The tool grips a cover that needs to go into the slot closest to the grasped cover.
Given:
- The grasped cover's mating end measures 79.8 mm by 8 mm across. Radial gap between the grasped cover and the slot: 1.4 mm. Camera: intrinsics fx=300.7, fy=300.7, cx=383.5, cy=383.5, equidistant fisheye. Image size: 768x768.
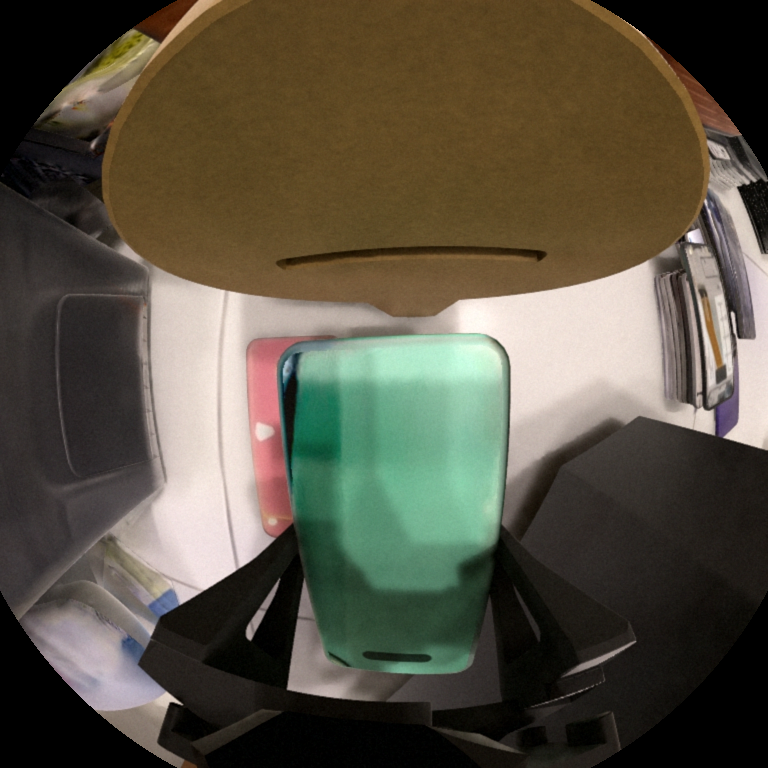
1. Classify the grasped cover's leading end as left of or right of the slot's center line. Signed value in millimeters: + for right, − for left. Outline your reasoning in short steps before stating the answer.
Leading end at [388, 335], slot at [411, 253]
Gap along the axis ≈ 22.9 mm
Pushed straight in, it lands at [386, 268]
Its miss has a component of 25.4 px left
Scale that way ≈ 3.22 px/mm
Offset = 25.4 / 3.22 = 7.9 mm
Answer: -7.9

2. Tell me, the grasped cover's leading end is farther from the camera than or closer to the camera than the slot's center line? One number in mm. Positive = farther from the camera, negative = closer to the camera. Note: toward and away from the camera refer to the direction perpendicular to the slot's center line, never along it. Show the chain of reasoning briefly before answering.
Leading end at [388, 335], slot at [411, 253]
Gap along the axis ≈ 22.9 mm
Pushed straight in, it lands at [386, 268]
Its miss has a component of 14.2 px farther from the camera
Scale that way ≈ 1.01 px/mm
Offset = 14.2 / 1.01 = 14.1 mm
Answer: 14.1

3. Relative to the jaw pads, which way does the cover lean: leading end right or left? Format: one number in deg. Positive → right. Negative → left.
-1

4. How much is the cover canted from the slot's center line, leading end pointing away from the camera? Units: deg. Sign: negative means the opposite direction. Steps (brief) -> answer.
Leading end at [388, 335]
50 mm back along its center line: [393, 481]
If it were straight, that would be at [391, 481]
The difference has a component of 0.6 px farther from the camera
At about 1.11 px/mm, that's 0.6 / 1.11 = 0.5 mm
Its back end leans asin(0.5 / 50) = 1° that way, so its leading end points closer to the camera
Answer: -1

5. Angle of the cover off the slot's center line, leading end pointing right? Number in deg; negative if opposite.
-1
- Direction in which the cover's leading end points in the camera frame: [-0.04, -1.00, -0.09]
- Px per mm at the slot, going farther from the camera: 1.2
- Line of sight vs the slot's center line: 70°
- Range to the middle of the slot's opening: 9.0 cm
